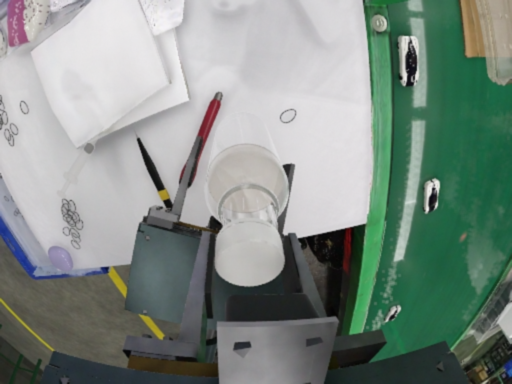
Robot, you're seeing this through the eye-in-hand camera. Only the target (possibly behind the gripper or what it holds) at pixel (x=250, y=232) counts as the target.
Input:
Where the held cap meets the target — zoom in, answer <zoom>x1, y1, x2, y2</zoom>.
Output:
<zoom>200, 190, 300, 290</zoom>
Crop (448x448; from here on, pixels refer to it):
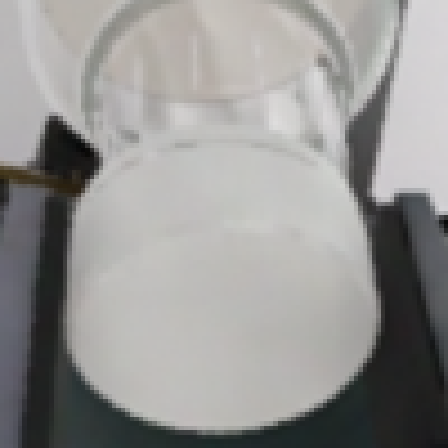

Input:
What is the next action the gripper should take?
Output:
Shift the held cap 5.5 mm toward the viewer. Then slide it straight on.

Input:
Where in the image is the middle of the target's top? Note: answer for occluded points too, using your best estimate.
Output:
[226, 188]

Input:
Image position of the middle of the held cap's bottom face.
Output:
[216, 237]

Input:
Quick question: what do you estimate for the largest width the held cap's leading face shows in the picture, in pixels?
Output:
290 px

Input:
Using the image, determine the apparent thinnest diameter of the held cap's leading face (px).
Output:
213 px

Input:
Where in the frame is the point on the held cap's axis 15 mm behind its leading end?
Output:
[221, 319]

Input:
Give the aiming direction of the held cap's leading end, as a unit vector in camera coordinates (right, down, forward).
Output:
[-0.06, -0.52, 0.85]

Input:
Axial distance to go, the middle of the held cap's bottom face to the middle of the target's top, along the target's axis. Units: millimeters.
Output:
3.2 mm

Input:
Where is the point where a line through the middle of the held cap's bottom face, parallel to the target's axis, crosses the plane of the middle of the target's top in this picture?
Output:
[215, 221]

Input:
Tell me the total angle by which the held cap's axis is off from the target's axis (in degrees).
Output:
2°
